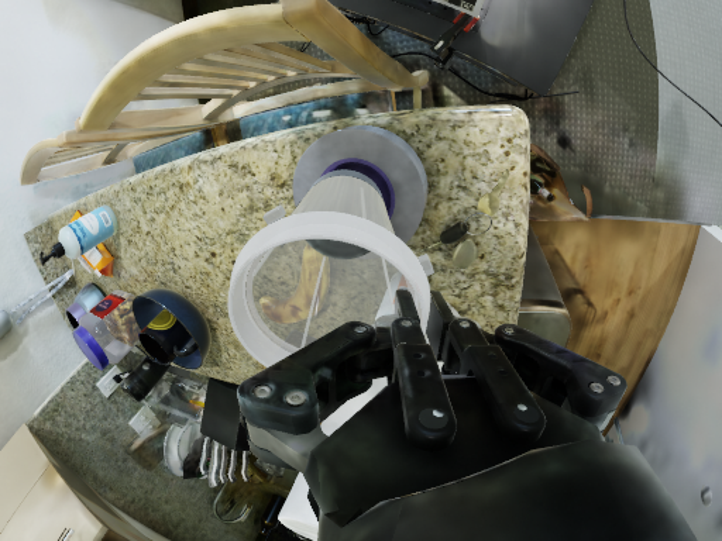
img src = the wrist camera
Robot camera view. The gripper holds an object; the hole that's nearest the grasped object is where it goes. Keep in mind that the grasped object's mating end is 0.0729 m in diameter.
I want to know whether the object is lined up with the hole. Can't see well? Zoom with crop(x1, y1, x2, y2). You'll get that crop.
crop(120, 110, 460, 450)
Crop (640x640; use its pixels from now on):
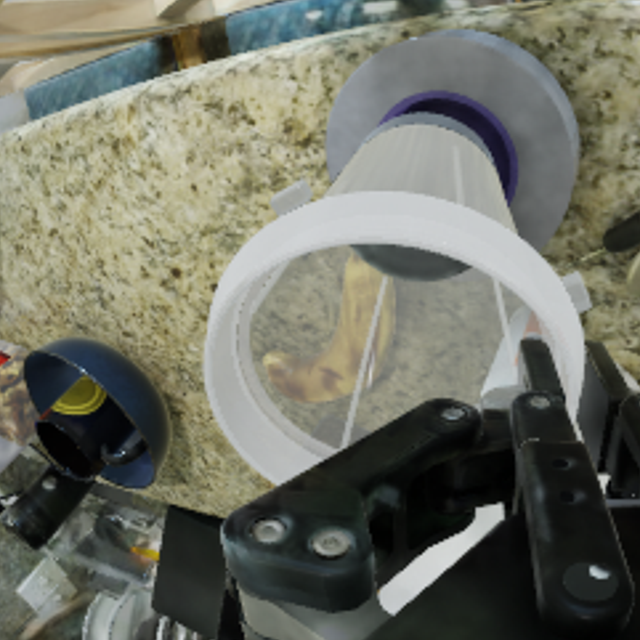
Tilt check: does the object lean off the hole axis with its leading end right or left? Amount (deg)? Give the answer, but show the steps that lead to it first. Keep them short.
Leading end at [423, 182]
50 mm back along its center line: [416, 226]
If it were straight, that would be at [384, 223]
The difference has a component of 30.8 px right
At about 2.29 px/mm, that's 30.8 / 2.29 = 13.4 mm
Its tail end leans asin(13.4 / 50) = 16° that way, so its leading end points left
Answer: Left, 16 deg
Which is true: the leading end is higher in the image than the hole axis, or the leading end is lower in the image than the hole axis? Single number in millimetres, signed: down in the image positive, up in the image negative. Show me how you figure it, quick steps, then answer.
Leading end at [423, 182], hole at [442, 166]
Gap along the axis ≈ 35.8 mm
Pushed straight in, it lands at [445, 160]
Its miss has a component of 6.2 px up in the image
Scale that way ≈ 1.76 px/mm
Offset = 6.2 / 1.76 = 3.5 mm
Answer: -3.5
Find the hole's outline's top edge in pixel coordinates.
[441, 98]
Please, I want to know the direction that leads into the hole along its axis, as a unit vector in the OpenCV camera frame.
[0.28, -0.50, 0.82]
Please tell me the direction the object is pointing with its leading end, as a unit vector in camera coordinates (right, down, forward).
[0.01, -0.53, 0.85]
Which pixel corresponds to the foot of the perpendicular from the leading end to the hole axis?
[419, 189]
